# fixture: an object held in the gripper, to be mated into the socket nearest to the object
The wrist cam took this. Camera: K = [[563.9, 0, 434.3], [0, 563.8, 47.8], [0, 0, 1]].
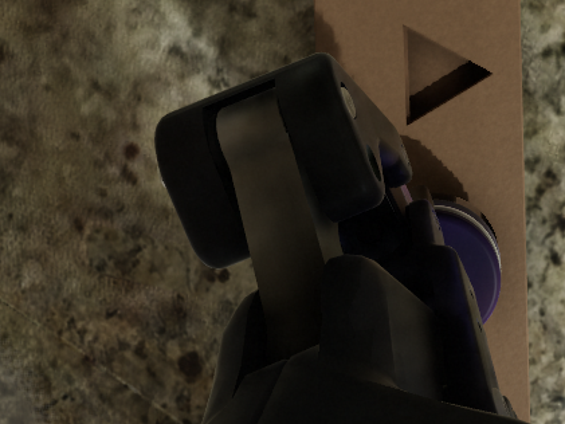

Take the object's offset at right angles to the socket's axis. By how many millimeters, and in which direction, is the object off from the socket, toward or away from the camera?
2.9 mm toward the camera

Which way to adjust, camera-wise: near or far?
Far.
